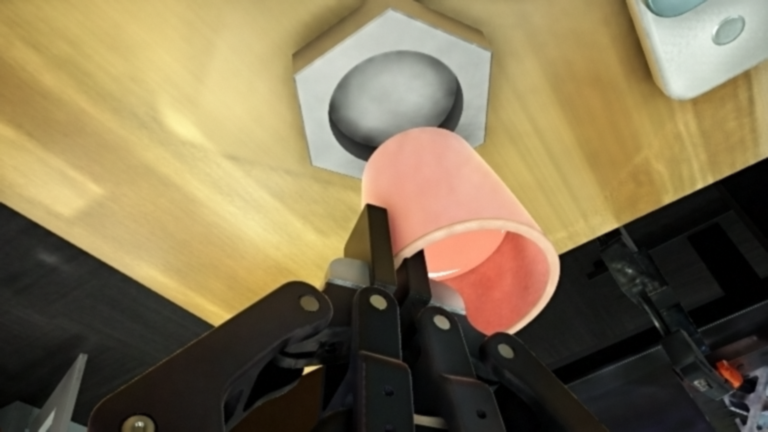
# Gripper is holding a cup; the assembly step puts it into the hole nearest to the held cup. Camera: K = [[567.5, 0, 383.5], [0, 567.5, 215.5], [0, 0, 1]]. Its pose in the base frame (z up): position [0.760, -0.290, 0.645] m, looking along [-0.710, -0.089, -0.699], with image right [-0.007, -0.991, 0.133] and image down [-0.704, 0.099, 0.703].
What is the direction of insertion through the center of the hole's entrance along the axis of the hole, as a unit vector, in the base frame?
[0.00, 0.00, -1.00]
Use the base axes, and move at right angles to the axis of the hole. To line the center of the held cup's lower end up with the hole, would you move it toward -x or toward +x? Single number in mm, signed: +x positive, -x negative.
19
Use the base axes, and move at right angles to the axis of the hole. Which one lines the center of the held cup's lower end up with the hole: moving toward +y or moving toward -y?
+y
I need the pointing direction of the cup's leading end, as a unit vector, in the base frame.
[-0.08, 0.05, -1.00]
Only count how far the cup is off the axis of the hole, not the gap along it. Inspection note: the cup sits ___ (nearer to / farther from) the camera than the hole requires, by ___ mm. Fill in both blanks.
Farther from, 20 mm
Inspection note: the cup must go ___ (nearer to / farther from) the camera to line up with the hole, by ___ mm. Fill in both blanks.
Nearer to, 20 mm
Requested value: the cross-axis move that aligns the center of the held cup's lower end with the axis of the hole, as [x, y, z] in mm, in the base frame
[19.4, 6.7, 0.0]
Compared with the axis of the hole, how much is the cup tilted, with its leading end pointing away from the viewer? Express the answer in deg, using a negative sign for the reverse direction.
4
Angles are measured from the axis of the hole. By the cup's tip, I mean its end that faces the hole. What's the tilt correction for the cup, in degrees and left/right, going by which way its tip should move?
4° right
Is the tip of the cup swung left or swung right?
It's swung left.
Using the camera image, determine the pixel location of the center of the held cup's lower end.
[418, 175]
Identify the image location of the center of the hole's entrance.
[396, 112]
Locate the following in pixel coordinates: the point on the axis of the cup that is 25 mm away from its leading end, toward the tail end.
[433, 214]
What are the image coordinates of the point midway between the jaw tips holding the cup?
[379, 236]
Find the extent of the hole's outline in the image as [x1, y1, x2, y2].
[328, 50, 463, 164]
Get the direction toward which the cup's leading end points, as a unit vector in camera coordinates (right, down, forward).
[-0.18, -0.64, 0.74]
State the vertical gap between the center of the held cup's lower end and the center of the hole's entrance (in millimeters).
17
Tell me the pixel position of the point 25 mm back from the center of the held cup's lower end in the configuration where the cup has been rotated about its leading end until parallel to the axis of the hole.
[430, 218]
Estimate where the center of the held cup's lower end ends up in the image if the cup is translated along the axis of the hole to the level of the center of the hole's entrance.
[411, 148]
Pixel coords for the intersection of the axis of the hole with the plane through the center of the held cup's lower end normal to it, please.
[403, 138]
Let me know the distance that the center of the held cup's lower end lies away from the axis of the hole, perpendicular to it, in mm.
21
